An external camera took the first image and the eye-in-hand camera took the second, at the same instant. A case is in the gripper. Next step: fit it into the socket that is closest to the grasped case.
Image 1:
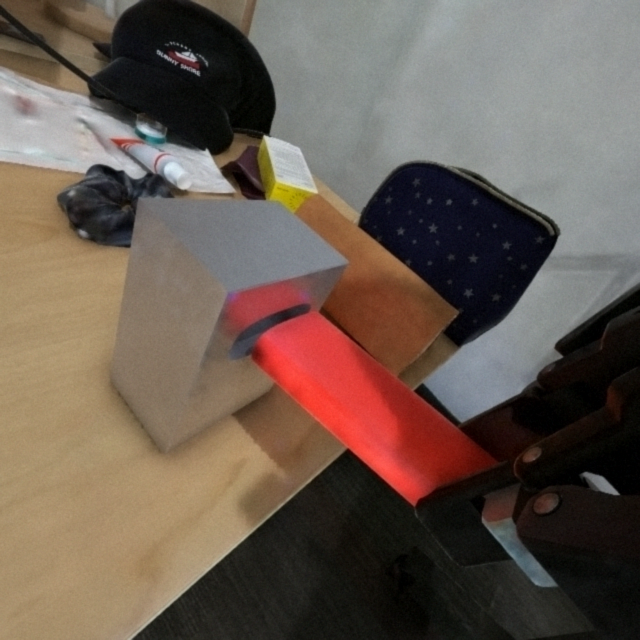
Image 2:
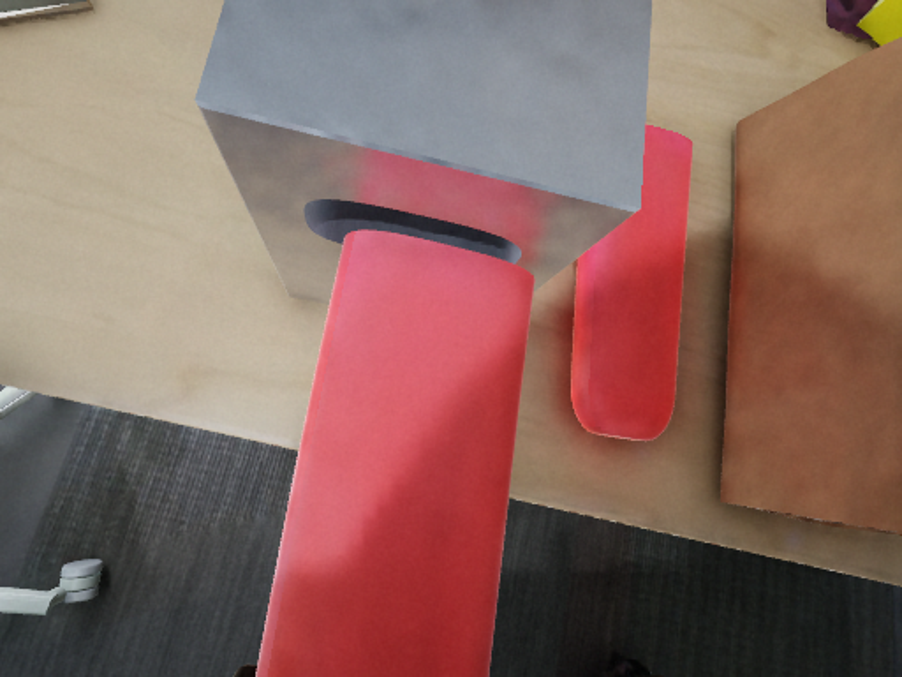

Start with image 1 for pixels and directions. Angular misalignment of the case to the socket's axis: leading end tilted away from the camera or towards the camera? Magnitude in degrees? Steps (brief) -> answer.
If it were straight, the case would be seen about 72° from end-on
It's seen about 66° from end-on
Its rear end leans 72 - 66 = 6° towards the camera, so its leading end points away from the camera
Answer: away, 6°
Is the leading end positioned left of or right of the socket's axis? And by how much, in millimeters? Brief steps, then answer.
Leading end at [288, 334], socket at [273, 329]
Gap along the axis ≈ 4.2 mm
Pushed straight in, it lands at [282, 328]
Its miss has a component of 7.0 px right
Scale that way ≈ 2.3 px/mm
Offset = 7.0 / 2.3 = 3.0 mm
Answer: right, 3.0 mm
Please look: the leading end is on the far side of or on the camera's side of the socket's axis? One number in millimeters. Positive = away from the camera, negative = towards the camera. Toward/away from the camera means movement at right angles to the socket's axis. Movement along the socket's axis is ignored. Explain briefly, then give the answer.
Image 1: leading end at [288, 334], socket at [273, 329]
Image 2: leading end at [439, 267], socket at [414, 240]
Let g be the gap along the axis, d the offset away from image 1's camera, and s the offset to the right in image 1
s ≈ 3.0 mm
In image 1 it looks 6.1 mm out along the axis: 0.94 g + 0.35 d = 6.1
In image 2 it looks 6.5 mm across the axis (right is positive): 0.7 d + 0.71 s = 6.5
Solving: g = 4.2 mm, d = 6.2 mm
Answer: 6.2
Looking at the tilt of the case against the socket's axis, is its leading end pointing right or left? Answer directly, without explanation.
left
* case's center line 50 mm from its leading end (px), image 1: [378, 411]
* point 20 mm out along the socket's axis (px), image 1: [305, 362]
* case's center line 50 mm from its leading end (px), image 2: [402, 504]
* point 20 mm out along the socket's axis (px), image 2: [399, 328]
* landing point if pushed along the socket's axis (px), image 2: [442, 249]
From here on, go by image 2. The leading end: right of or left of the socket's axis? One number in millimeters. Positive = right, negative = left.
6.4
